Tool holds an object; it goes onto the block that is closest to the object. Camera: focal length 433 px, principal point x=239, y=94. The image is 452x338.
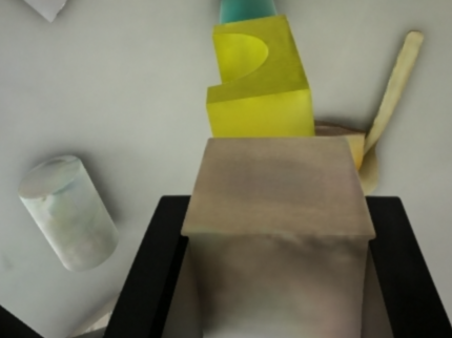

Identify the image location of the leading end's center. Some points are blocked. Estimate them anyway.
x=277, y=192

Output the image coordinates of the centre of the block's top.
x=264, y=139

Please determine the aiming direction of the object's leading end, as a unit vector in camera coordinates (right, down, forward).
[0.08, -0.41, 0.91]

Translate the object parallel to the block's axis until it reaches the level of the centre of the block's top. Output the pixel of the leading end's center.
x=267, y=112

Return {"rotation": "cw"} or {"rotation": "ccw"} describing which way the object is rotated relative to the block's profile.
{"rotation": "cw"}

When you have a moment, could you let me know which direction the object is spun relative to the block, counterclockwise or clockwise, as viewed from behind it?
Clockwise

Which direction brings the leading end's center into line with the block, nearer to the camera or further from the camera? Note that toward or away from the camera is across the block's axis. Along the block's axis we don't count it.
Further

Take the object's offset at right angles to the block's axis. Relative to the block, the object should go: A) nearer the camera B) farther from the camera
B

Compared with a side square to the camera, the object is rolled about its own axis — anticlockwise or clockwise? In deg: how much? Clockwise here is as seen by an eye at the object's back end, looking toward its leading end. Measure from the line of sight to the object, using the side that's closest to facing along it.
Anticlockwise, 1.1 degrees

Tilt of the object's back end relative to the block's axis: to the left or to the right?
Left

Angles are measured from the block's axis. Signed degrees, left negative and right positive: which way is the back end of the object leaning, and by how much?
-4.8°

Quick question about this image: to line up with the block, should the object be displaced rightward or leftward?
It should be displaced leftward.

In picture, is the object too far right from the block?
Yes

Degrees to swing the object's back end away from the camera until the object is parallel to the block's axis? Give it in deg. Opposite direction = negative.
6.4

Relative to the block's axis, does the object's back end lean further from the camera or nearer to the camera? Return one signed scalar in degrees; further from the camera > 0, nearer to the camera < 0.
-6.4
